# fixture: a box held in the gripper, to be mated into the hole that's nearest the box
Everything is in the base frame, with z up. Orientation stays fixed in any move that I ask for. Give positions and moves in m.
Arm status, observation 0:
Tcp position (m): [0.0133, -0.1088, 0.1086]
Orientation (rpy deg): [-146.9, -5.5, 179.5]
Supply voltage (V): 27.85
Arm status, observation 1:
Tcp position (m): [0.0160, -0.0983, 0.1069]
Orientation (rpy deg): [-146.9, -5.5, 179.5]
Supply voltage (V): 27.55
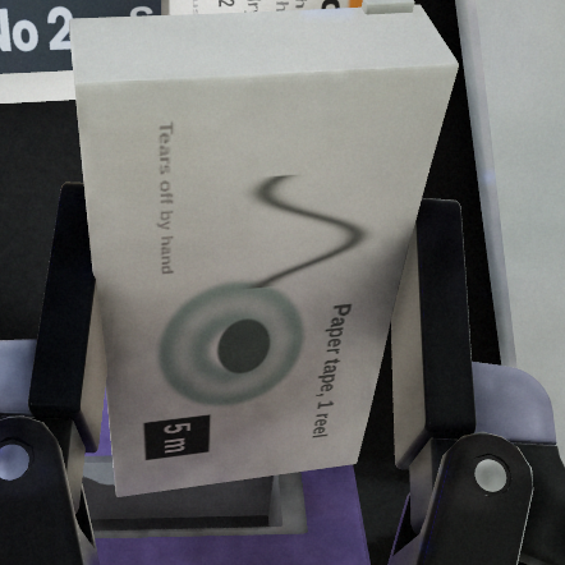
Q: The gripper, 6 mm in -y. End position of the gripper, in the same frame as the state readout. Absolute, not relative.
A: [0.0160, -0.1043, 0.1069]
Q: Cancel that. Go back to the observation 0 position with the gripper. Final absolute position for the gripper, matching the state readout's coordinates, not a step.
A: [0.0133, -0.1088, 0.1086]
